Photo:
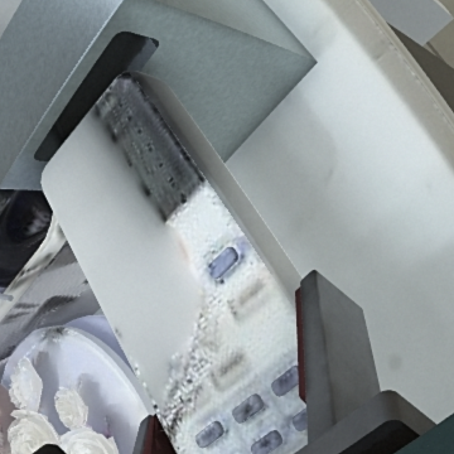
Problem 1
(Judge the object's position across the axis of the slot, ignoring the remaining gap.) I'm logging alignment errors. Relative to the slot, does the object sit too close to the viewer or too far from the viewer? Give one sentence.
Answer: It sits too far from the viewer.

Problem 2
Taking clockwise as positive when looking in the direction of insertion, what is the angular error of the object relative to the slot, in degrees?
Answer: 5°

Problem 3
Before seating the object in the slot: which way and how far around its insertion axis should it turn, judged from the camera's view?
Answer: counterclockwise 5°

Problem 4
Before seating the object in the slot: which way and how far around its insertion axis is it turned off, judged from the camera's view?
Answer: clockwise 5°

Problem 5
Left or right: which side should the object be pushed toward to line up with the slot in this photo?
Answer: right
